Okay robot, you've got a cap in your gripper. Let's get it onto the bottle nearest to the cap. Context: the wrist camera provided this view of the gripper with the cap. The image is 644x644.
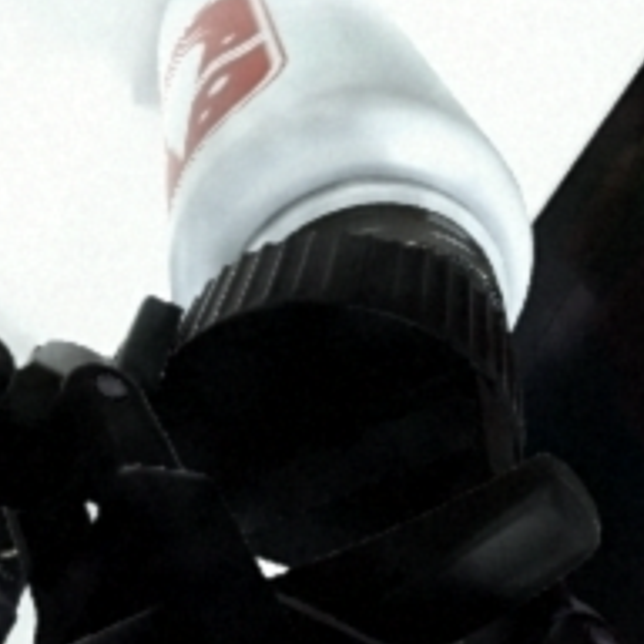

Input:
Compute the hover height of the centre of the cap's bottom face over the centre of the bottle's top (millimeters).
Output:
15.7
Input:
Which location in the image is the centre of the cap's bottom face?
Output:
[342, 380]
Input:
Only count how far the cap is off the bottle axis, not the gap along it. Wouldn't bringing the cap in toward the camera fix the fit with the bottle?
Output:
No
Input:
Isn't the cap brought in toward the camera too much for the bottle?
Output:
Yes
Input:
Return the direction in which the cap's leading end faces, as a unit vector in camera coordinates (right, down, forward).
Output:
[0.19, -0.68, 0.71]
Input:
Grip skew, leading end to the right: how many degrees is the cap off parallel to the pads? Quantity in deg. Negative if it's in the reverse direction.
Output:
0
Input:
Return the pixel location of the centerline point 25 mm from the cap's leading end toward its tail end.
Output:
[326, 466]
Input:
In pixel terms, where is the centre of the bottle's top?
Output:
[379, 360]
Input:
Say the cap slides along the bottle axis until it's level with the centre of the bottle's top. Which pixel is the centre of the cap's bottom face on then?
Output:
[330, 339]
